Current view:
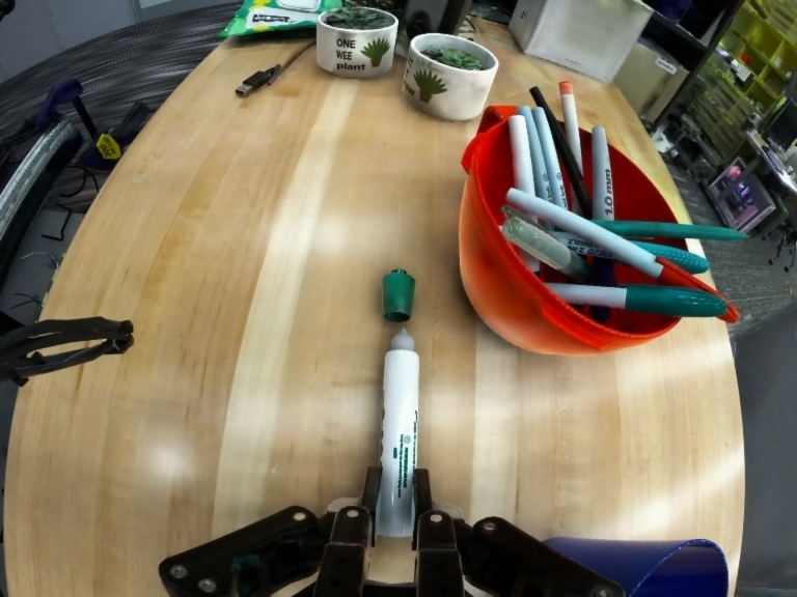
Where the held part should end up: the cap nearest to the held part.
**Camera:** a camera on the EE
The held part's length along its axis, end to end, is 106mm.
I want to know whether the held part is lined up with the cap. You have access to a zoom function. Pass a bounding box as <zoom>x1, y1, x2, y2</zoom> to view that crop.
<zoom>340, 300, 450, 410</zoom>
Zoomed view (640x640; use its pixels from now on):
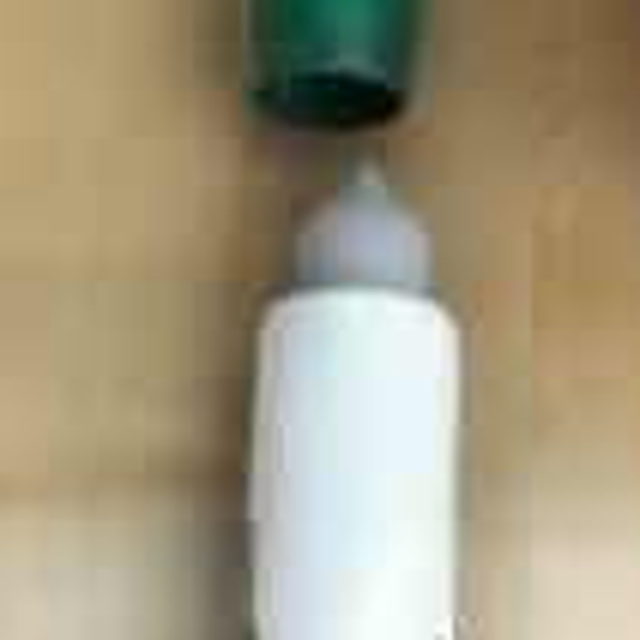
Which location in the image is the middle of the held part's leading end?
x=365, y=160
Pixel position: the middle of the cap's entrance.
x=329, y=101
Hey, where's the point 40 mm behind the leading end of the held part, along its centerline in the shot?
x=349, y=592
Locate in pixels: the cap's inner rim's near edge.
x=329, y=72
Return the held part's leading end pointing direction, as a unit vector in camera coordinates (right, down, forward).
[0.04, -0.90, 0.44]
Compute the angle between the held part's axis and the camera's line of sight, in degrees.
68 degrees
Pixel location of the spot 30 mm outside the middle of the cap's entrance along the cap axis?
x=315, y=416
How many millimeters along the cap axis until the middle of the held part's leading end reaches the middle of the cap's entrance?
6 mm
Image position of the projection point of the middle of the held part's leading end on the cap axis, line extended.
x=326, y=159
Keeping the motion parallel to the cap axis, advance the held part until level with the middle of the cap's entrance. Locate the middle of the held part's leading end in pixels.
x=367, y=102
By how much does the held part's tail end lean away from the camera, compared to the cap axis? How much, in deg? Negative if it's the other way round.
-1
